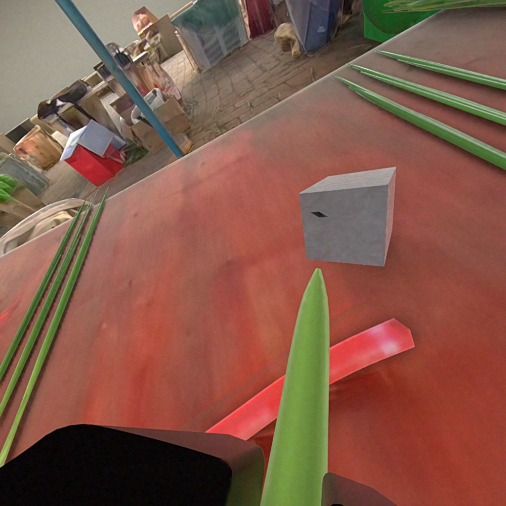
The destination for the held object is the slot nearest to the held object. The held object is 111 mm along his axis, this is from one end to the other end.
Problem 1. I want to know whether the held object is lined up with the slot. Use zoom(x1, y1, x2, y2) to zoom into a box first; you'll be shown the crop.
zoom(230, 170, 390, 330)
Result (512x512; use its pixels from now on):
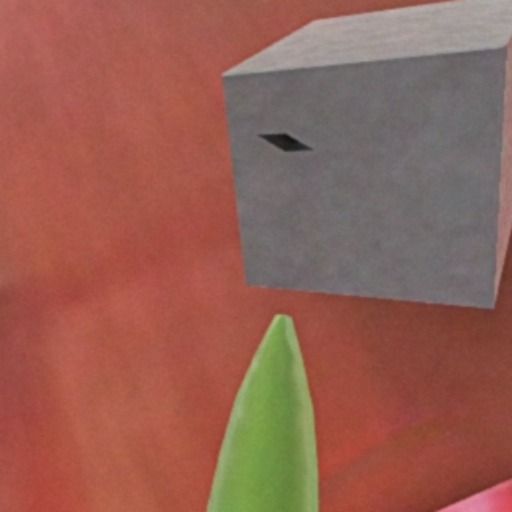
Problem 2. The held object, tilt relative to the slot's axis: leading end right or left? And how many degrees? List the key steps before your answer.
Leading end at x=283, y=314
10 mm back along its center line: x=276, y=382
If it were straight, that would be at x=241, y=375
The difference has a component of 34.5 px right
At about 13.14 px/mm, that's 34.5 / 13.14 = 2.6 mm
Its rear end leans asin(2.6 / 10) = 15° that way, so its leading end points left
=> left, 15°
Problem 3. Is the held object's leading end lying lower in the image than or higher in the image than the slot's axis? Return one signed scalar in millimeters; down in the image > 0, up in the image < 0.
+6.1
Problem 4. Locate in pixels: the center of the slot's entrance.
x=285, y=142
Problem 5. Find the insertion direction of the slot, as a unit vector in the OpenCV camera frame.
[0.56, -0.44, 0.71]
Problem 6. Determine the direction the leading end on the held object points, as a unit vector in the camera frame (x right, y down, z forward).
[0.32, -0.47, 0.83]
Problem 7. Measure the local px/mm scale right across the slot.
8.4
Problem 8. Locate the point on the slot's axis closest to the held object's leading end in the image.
x=192, y=227
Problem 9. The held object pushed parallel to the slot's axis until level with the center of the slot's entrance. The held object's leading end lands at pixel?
x=356, y=207
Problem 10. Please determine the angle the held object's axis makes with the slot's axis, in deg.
15°
